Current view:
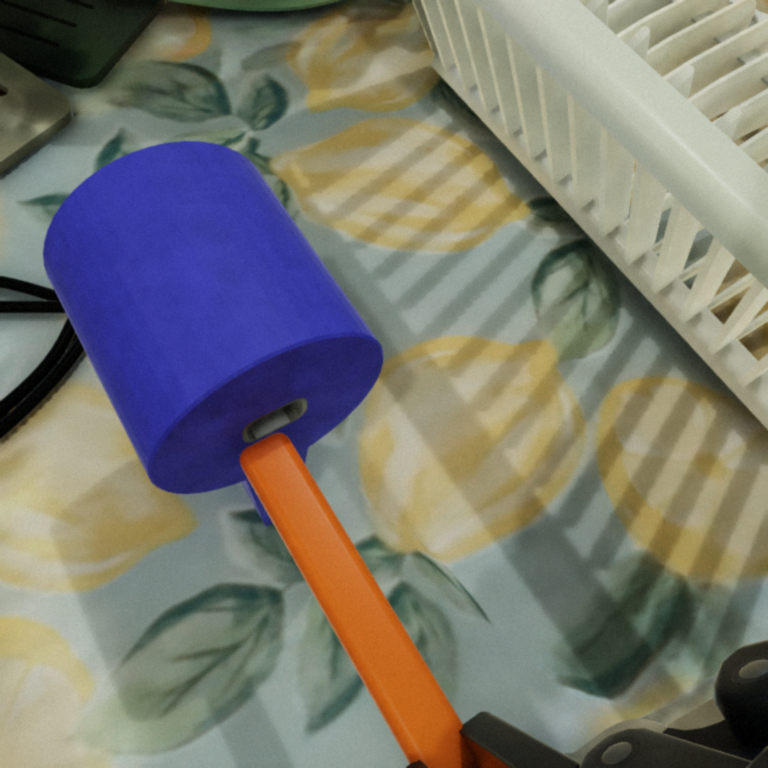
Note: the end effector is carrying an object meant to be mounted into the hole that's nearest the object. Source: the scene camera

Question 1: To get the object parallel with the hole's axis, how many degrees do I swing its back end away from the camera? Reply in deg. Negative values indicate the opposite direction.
0

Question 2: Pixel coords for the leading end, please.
(260, 443)

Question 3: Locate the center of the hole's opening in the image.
(275, 420)

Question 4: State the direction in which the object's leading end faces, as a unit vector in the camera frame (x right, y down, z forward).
[-0.54, -0.77, 0.34]

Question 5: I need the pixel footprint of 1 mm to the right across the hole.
4.8

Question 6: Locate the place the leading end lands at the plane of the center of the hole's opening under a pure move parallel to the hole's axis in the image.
(253, 431)
